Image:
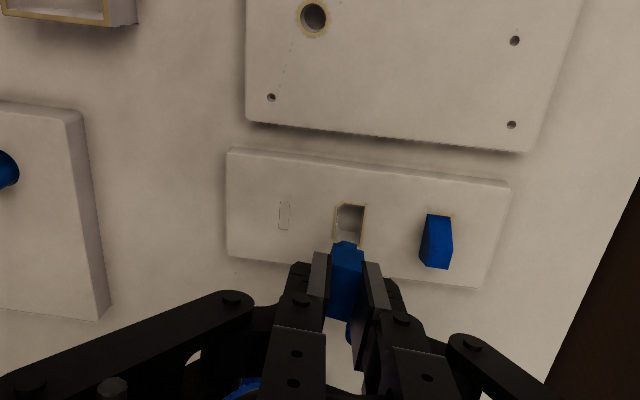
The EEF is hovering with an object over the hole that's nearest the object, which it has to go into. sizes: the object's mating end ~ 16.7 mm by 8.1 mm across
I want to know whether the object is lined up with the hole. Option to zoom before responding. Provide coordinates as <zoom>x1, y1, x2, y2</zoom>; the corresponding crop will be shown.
<zoom>260, 170, 430, 340</zoom>
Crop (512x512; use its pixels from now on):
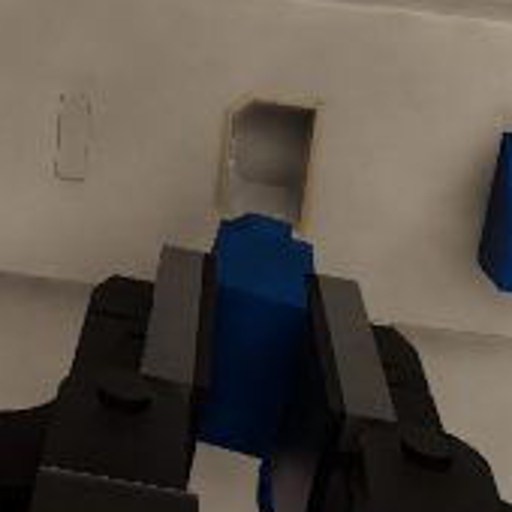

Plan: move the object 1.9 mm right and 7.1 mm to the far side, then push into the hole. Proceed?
No. That move goes the wrong way. Tilt the object's back end 2° left and 7° to the far side, pivoting on its leading end. Roll it 11° counterclockwise, as seen from its back end. Move the object 1.9 mm right and 7.1 mm to the near side. Then guide it straight in.

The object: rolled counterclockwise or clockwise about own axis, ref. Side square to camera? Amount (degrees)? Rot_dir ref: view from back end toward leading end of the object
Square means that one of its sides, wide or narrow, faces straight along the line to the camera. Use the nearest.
Clockwise, 16°
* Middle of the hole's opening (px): (267,166)
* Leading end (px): (244,269)
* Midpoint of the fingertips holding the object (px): (243,358)
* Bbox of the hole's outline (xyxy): [223, 103, 314, 230]
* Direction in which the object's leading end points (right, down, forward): [0.05, -0.34, 0.94]
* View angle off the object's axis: 28°
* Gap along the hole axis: 15.7 mm
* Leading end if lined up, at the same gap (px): (262,225)
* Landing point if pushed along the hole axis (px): (250,207)
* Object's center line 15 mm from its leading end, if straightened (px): (238,337)
